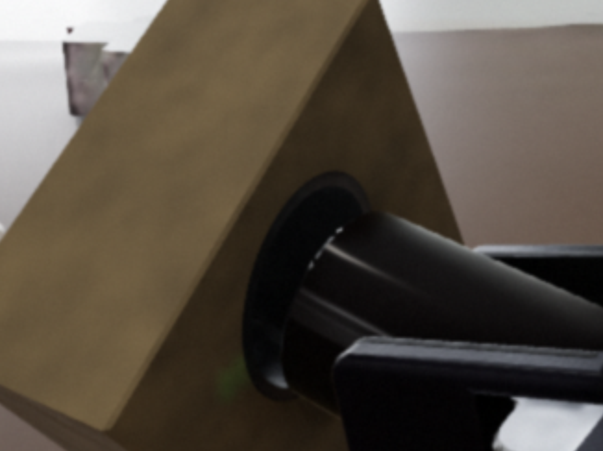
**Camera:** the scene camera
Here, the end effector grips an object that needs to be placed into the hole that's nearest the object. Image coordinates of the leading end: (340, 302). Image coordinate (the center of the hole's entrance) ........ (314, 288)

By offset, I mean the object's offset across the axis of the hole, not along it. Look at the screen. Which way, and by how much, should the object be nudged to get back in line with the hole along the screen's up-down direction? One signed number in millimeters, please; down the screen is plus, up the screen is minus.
-0.8 mm

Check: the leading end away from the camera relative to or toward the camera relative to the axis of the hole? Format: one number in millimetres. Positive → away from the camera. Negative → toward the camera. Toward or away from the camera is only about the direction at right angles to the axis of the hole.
+3.2

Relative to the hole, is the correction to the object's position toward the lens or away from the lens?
Toward the lens

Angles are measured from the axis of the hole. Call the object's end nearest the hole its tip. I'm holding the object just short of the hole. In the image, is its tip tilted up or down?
Up

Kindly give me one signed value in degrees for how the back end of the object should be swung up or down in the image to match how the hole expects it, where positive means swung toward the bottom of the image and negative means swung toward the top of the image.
-8°

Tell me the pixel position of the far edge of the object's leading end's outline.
(379, 314)

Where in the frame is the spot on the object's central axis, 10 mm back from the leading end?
(395, 330)

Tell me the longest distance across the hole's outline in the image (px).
209 px

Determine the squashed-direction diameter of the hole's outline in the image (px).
102 px

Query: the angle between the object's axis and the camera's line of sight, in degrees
64°

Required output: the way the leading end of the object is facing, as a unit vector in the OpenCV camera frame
[-0.79, -0.40, 0.46]

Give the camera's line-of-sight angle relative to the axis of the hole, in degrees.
61°

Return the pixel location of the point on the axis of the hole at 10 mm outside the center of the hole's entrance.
(372, 306)

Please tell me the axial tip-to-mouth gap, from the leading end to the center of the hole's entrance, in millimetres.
3.3 mm

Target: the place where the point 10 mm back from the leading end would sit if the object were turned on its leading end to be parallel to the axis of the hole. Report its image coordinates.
(398, 321)

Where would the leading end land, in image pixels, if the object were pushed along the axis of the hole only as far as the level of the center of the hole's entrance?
(322, 296)
